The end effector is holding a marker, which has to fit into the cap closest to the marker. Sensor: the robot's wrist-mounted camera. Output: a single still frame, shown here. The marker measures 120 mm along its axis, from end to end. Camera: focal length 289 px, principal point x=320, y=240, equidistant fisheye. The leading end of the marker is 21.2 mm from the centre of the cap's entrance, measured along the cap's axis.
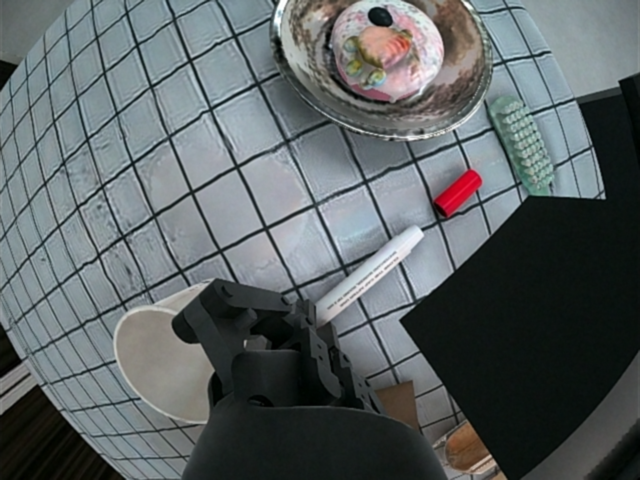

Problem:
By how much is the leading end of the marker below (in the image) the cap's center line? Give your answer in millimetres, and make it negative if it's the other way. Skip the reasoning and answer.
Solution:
0.7
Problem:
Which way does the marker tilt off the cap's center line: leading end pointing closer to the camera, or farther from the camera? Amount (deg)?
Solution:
Farther, 5 degrees
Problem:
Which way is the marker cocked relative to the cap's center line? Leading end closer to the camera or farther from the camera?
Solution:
Farther
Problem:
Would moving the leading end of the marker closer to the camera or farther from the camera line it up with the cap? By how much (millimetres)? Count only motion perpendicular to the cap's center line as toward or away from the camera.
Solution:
Hard to tell from this view: somewhere between 1.0 mm closer and 10.0 mm farther. A closer look or another angle would help.
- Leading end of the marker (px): x=418, y=229
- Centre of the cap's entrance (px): x=439, y=209
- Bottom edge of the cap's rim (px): x=446, y=217
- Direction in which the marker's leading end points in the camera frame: [0.76, -0.65, -0.04]
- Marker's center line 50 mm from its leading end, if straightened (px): x=362, y=278
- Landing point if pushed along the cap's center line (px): x=441, y=209
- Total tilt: 5 degrees
